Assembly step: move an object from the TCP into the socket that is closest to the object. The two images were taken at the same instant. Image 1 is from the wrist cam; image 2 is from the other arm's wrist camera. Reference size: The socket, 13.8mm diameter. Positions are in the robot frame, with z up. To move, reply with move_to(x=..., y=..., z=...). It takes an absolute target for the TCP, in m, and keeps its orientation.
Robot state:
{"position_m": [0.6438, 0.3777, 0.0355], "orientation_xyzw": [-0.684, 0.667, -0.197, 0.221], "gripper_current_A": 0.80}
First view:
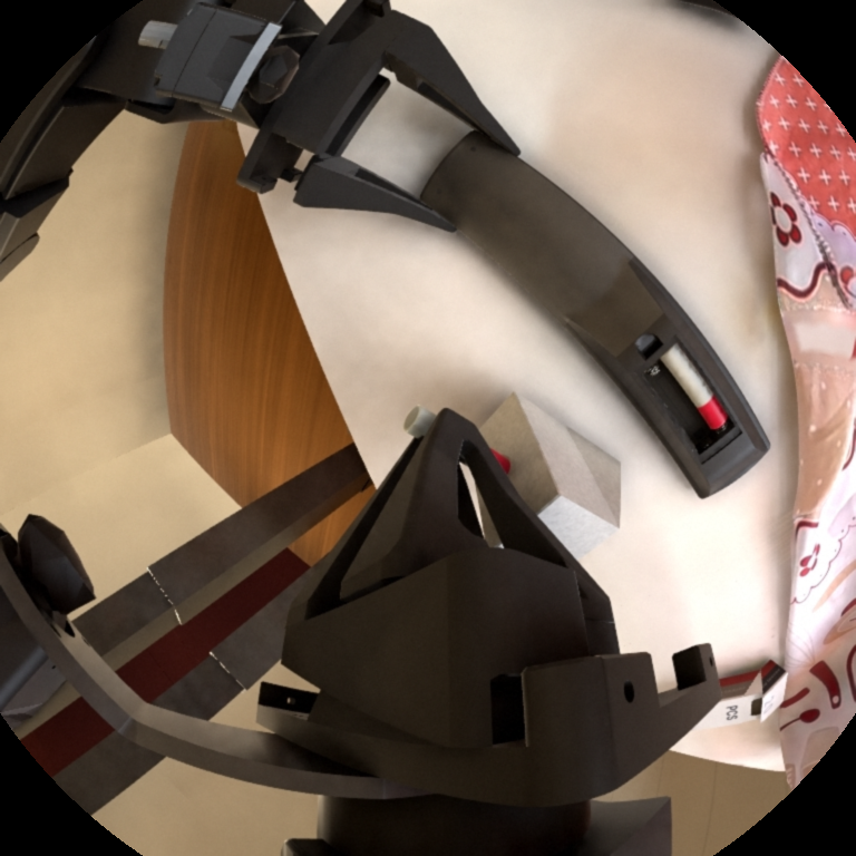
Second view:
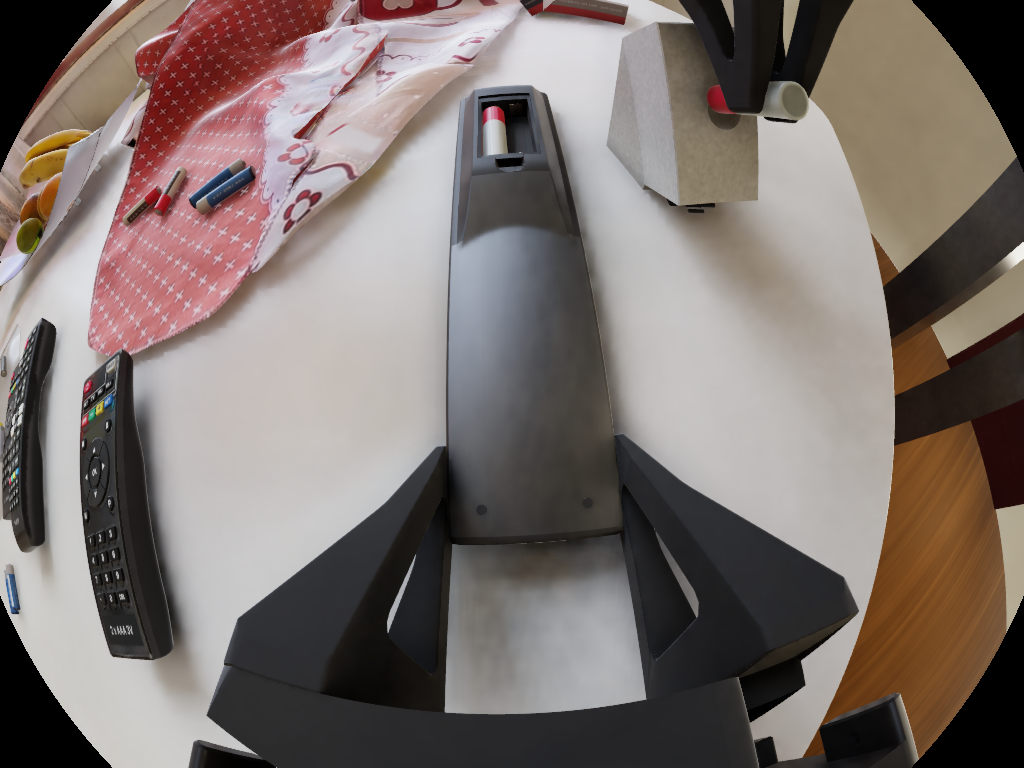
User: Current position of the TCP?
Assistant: [0.6438, 0.3777, 0.0355]
